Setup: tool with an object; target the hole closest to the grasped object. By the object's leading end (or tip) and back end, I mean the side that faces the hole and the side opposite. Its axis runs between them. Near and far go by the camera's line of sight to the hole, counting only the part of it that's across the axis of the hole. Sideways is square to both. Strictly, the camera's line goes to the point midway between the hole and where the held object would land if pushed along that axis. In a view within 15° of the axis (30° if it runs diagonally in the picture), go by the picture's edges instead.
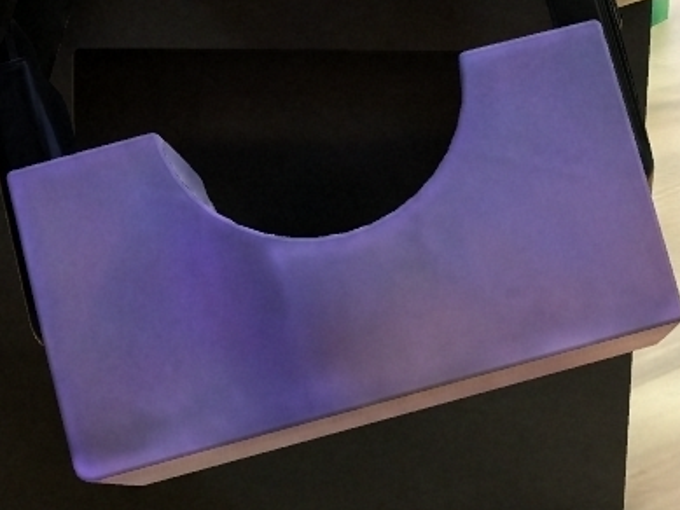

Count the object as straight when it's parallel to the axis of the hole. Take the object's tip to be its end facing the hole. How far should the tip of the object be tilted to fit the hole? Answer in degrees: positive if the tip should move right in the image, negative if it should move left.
-2°
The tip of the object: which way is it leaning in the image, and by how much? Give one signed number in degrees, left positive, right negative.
-2°
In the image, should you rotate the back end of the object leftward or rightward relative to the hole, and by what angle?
Rightward, 2°
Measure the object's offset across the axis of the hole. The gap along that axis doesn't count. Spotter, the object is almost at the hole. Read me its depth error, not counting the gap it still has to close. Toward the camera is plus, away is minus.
-3.7 mm
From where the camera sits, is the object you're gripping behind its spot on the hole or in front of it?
Behind
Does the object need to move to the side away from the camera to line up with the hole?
No
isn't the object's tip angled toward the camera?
no
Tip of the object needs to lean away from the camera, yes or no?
No
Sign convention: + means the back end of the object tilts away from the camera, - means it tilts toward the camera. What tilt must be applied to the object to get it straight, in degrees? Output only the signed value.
+26
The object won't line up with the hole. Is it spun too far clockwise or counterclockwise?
It's spun 15° too far counterclockwise.
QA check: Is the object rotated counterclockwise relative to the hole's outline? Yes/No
Yes
